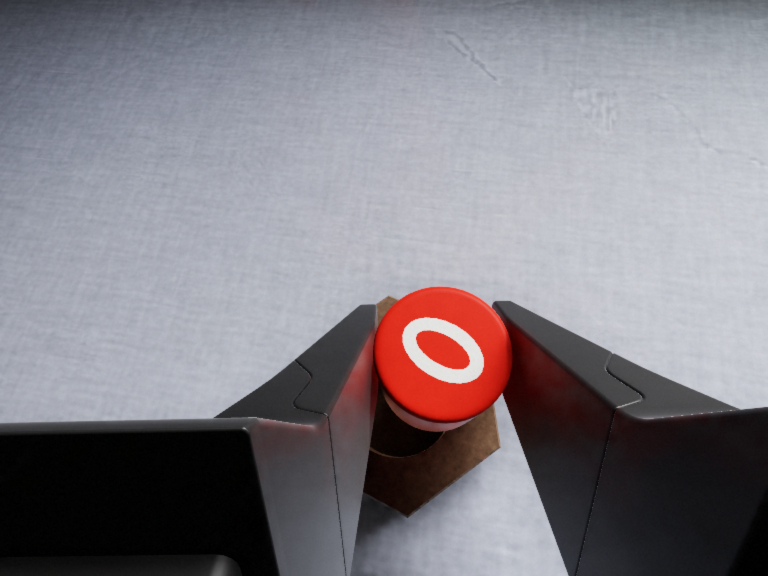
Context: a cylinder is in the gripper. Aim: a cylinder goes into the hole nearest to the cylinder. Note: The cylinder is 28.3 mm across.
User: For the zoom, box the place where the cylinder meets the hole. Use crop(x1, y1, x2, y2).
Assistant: crop(250, 230, 570, 550)
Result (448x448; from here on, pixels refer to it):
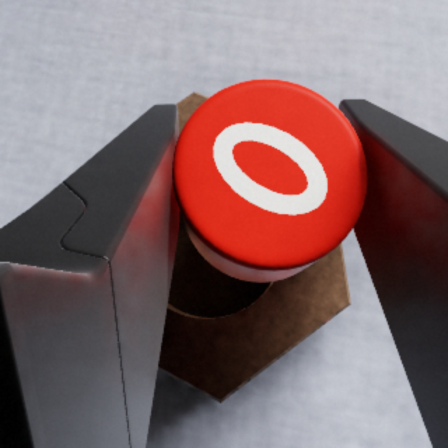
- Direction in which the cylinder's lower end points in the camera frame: [0.04, 0.36, 0.93]
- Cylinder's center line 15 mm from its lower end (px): (262, 187)
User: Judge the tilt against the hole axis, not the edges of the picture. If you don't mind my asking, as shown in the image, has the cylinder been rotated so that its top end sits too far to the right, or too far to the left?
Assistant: Its top end sits 2° too far to the right.
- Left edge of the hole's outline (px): (127, 234)
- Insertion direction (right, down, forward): [0.07, 0.34, 0.94]
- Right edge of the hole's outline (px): (286, 233)
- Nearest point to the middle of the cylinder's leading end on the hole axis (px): (206, 233)
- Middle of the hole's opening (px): (206, 234)
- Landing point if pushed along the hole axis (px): (257, 204)
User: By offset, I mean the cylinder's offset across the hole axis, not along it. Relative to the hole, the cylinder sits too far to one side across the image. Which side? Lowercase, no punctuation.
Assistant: right
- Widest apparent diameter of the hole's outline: 163 px
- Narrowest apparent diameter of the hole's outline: 158 px
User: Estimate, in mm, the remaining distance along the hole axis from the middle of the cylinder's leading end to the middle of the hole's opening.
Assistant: Can't tell exactly from nearly end-on: probably 0 to 4 mm. A side view would settle it.
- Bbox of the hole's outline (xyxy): [127, 156, 286, 319]
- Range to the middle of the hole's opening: 12.1 cm
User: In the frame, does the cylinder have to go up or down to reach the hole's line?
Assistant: It has to go down in the frame.
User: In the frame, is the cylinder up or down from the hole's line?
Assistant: It's up from the line in the frame.
